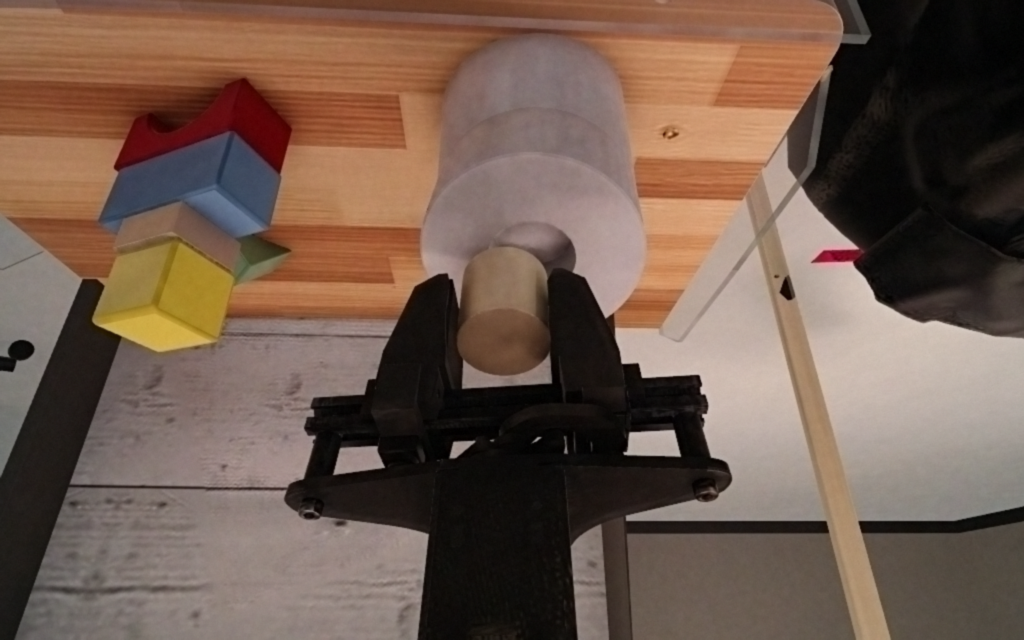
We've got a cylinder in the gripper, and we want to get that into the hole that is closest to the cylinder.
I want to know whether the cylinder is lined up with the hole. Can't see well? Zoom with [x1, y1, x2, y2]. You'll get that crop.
[350, 120, 600, 370]
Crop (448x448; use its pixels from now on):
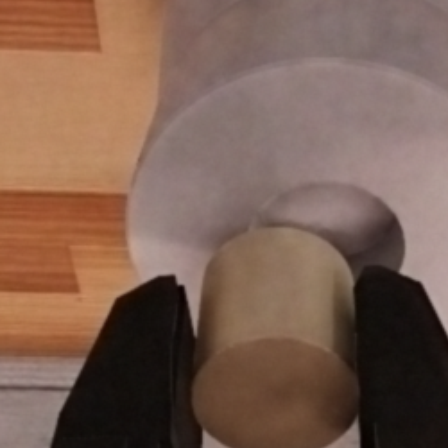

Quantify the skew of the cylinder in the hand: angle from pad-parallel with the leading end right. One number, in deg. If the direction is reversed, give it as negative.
0

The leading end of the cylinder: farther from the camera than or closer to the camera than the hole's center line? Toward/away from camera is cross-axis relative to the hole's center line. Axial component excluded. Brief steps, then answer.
Leading end at (277, 288), hole at (325, 248)
Gap along the axis ≈ 11.6 mm
Pushed straight in, it lands at (282, 250)
Its miss has a component of 6.5 px farther from the camera
Scale that way ≈ 4.26 px/mm
Offset = 6.5 / 4.26 = 1.5 mm
Answer: Farther

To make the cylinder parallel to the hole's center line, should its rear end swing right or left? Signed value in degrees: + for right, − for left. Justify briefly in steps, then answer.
Leading end at (277, 288)
20 mm back along its center line: (276, 361)
If it were straight, that would be at (268, 362)
The difference has a component of 7.8 px right
At about 5.95 px/mm, that's 7.8 / 5.95 = 1.3 mm
Its rear end leans asin(1.3 / 20) = 4° that way, so its leading end points left
Answer: -4

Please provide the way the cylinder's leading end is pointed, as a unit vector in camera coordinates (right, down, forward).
[0.00, -0.67, 0.74]

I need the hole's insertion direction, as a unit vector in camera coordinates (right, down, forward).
[0.07, -0.67, 0.74]
